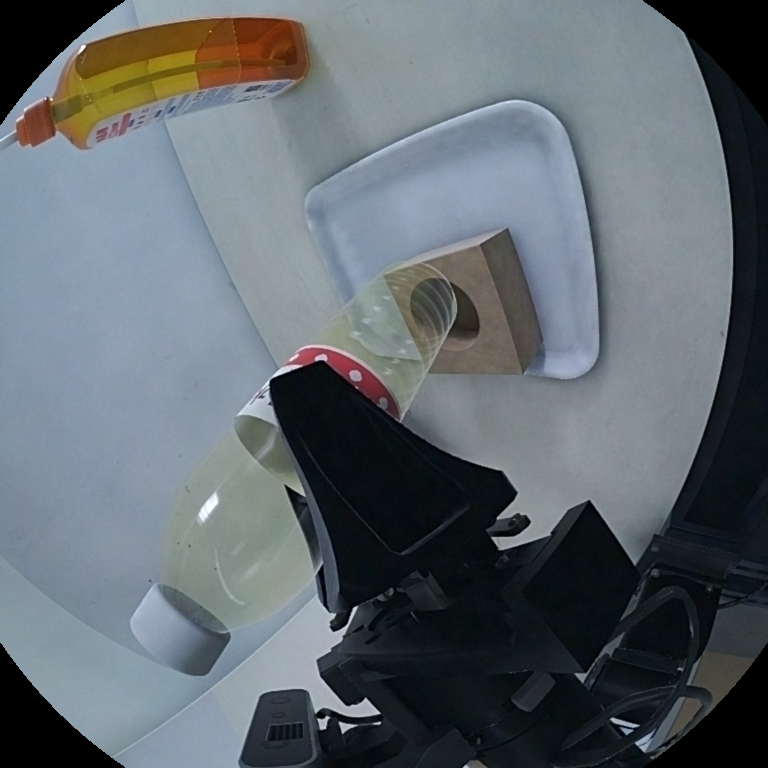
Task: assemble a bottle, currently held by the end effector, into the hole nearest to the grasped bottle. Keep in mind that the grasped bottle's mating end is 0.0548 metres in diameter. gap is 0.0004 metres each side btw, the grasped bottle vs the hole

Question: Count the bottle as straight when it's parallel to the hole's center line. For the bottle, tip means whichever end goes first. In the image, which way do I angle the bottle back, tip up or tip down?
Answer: Tip down
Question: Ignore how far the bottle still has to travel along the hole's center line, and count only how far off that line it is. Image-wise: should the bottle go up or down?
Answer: Down
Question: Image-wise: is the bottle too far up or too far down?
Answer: Too far up
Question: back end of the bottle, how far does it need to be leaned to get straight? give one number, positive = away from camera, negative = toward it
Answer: +10°
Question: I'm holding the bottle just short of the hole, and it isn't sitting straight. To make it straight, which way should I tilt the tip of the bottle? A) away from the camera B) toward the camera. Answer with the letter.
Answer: B
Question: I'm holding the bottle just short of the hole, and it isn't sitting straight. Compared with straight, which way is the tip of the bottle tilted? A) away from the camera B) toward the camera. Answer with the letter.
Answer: A
